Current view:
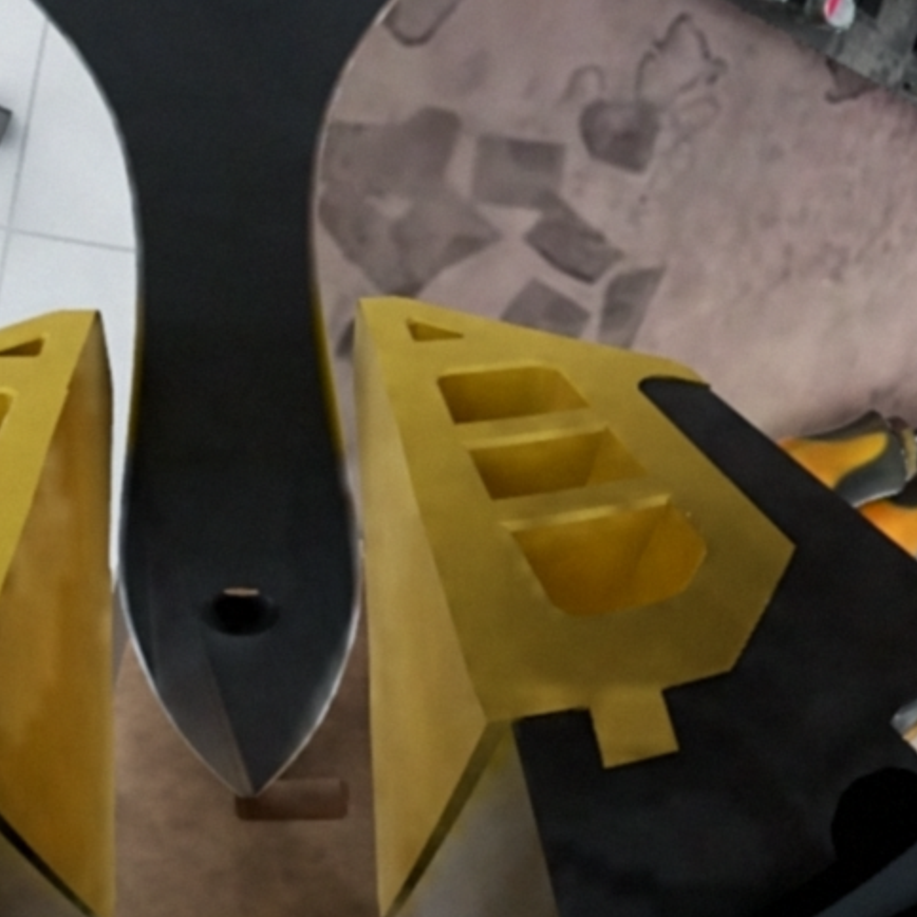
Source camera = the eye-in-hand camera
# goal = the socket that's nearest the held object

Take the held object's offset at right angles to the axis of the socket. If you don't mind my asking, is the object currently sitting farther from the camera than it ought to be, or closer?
closer
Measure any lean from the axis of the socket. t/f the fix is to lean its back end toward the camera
false
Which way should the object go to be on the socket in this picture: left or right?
right
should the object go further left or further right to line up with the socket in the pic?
further right
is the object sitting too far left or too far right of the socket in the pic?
too far left
